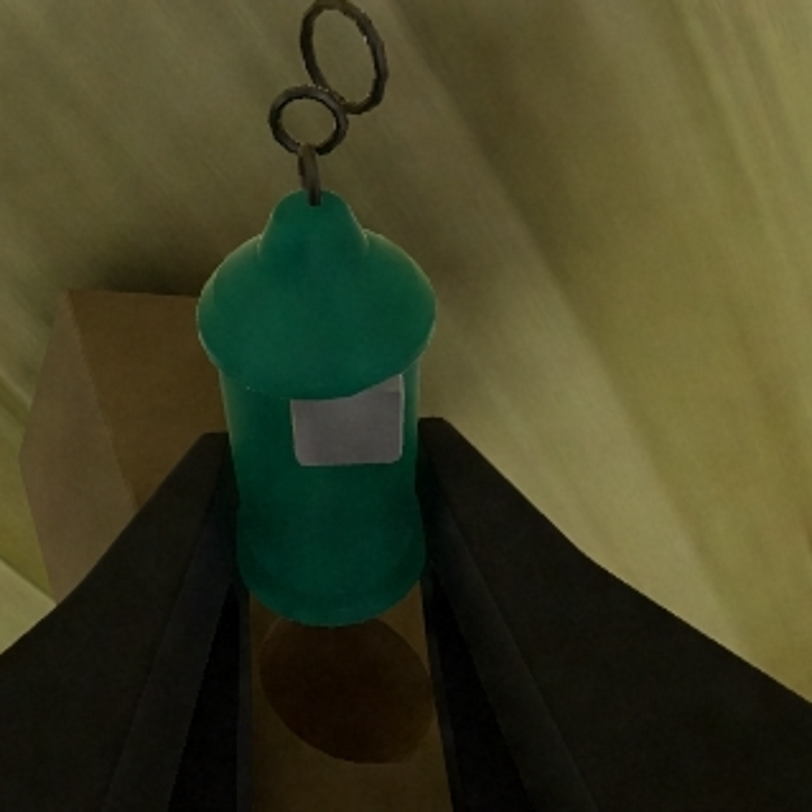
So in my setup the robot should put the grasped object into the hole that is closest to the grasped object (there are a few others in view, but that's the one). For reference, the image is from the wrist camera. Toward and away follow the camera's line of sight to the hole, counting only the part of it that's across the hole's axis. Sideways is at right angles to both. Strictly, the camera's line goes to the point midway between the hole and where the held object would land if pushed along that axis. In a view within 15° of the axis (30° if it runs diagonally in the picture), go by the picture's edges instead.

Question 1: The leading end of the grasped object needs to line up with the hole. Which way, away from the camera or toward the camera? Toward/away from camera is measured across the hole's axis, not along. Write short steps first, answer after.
Leading end at x=331, y=546, hole at x=351, y=682
Gap along the axis ≈ 21.8 mm
Pushed straight in, it lands at x=257, y=663
Its miss has a component of 37.6 px toward the camera
Scale that way ≈ 6.57 px/mm
Offset = 37.6 / 6.57 = 5.7 mm
Answer: away
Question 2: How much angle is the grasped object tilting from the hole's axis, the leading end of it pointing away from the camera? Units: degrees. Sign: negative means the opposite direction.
18
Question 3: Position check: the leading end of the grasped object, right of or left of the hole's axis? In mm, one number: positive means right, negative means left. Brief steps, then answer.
Leading end at x=331, y=546, hole at x=351, y=682
Gap along the axis ≈ 21.8 mm
Pushed straight in, it lands at x=257, y=663
Its miss has a component of 87.8 px left
Scale that way ≈ 8.63 px/mm
Offset = 87.8 / 8.63 = 10.2 mm
Answer: -10.2
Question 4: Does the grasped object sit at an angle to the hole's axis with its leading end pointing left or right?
right
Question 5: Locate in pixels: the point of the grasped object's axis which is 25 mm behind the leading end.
x=319, y=360
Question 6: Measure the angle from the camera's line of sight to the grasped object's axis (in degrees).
36
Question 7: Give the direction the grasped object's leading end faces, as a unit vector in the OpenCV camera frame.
[0.00, 0.72, 0.70]
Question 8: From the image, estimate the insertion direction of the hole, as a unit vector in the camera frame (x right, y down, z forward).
[-0.42, 0.73, 0.54]
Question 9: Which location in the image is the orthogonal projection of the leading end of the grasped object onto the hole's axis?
x=436, y=572
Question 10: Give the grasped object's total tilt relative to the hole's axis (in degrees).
26
